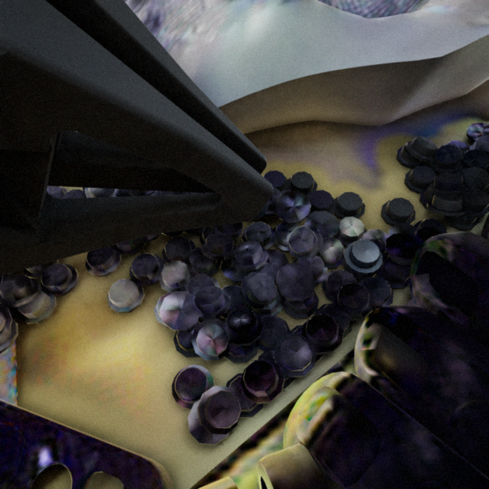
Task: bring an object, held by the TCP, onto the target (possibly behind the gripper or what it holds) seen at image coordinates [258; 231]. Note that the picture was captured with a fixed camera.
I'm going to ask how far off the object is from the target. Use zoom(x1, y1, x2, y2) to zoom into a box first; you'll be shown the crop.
zoom(210, 190, 310, 290)
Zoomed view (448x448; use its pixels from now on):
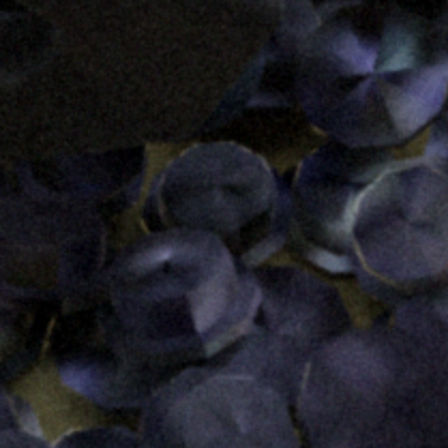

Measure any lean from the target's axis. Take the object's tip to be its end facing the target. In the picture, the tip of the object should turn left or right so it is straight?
left

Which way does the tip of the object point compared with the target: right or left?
Right

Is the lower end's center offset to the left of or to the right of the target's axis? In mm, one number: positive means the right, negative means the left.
-3

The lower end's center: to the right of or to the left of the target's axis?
Left

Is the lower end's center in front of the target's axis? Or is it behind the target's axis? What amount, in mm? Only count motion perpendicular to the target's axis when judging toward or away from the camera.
0 mm

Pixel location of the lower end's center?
(178, 74)

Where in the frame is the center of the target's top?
(217, 184)

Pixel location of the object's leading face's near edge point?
(179, 143)

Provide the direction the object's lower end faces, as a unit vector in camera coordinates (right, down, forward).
[0.24, 0.56, 0.79]

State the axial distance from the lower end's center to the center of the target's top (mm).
16

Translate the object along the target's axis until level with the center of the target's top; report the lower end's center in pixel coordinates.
(185, 190)
